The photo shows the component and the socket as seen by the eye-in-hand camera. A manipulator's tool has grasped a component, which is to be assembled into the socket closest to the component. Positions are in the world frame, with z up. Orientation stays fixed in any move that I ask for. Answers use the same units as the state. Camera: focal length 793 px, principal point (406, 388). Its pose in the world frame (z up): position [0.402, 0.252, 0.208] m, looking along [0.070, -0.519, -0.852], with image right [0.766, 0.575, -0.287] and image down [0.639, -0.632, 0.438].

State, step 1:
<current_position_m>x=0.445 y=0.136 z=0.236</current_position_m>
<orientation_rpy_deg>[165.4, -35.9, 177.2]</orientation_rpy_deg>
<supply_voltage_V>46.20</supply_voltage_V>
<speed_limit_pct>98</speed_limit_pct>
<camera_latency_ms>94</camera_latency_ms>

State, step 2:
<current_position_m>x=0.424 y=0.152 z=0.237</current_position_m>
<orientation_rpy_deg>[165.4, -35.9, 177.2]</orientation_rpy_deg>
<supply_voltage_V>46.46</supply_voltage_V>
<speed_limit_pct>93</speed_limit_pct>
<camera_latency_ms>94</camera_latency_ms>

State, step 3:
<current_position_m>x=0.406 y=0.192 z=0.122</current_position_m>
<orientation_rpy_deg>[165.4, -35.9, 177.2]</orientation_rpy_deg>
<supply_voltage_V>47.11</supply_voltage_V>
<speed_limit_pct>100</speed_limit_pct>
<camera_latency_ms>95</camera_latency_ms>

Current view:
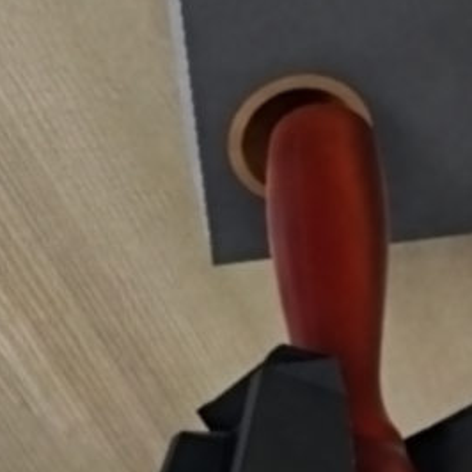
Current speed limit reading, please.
100%

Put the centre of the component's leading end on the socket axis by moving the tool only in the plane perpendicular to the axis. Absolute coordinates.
x=0.406 y=0.187 z=0.122

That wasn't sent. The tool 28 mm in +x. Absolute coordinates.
x=0.434 y=0.192 z=0.122
